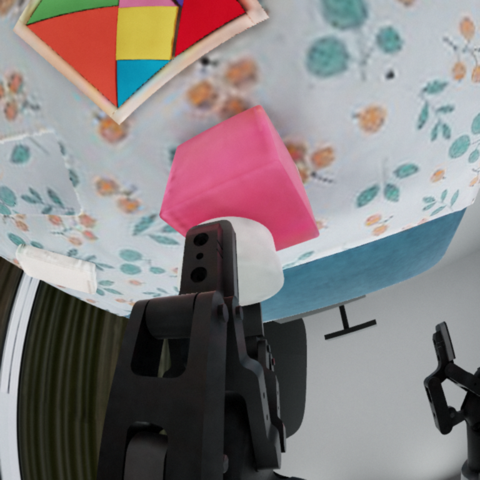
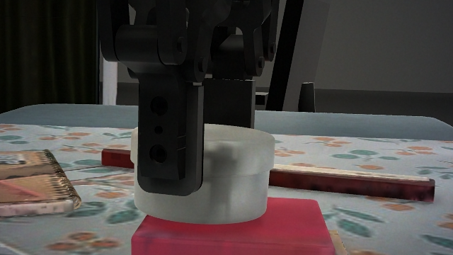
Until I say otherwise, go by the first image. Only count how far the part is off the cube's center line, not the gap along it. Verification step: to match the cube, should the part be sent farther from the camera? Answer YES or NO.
NO

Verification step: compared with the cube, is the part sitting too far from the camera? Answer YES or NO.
YES

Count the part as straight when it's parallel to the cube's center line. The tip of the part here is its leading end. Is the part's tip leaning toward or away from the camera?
It's leaning away from the camera.

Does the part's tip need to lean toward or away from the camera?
It needs to lean toward the camera.

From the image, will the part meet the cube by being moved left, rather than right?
No

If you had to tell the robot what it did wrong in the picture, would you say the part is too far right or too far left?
I'd say it's too far left.

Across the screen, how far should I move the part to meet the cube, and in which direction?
10.9 mm to the right
